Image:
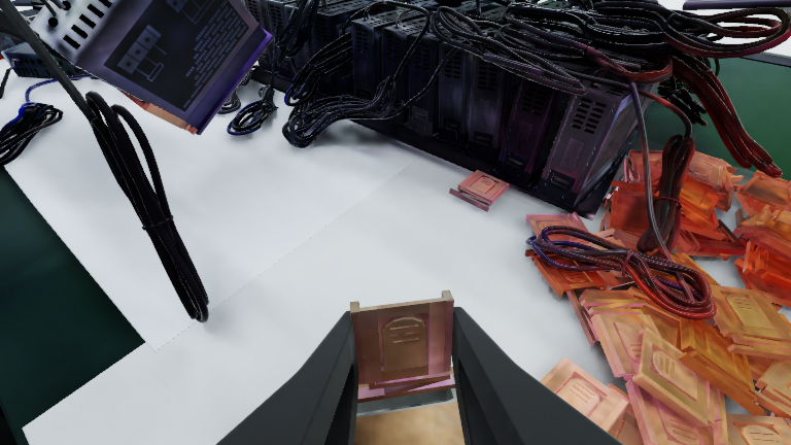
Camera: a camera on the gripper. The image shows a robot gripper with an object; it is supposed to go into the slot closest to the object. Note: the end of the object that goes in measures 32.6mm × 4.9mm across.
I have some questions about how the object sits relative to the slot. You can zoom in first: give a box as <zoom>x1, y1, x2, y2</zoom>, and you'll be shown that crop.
<zoom>300, 185, 560, 445</zoom>
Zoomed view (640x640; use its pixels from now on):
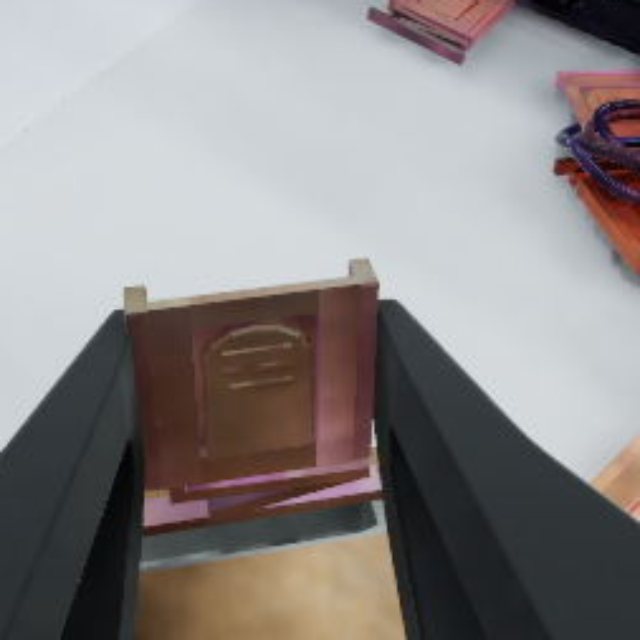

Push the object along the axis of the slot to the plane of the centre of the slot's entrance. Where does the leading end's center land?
(258, 522)

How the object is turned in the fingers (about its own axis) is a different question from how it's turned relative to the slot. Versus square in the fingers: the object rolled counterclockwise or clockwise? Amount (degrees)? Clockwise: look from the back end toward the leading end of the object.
counterclockwise, 8.2°

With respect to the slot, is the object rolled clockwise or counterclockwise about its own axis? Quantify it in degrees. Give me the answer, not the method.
counterclockwise, 0.2°

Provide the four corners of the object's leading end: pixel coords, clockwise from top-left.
(133, 511), (374, 474), (383, 499), (134, 539)

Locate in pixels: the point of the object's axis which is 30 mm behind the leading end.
(252, 326)

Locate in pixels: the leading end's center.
(258, 505)

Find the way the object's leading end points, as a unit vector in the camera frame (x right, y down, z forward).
[0.03, 0.90, 0.44]

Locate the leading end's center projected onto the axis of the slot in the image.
(236, 504)

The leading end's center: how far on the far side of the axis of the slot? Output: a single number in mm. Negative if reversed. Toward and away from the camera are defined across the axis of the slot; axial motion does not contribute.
-0.3

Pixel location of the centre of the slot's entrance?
(237, 521)

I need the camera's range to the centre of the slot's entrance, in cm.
12.9 cm
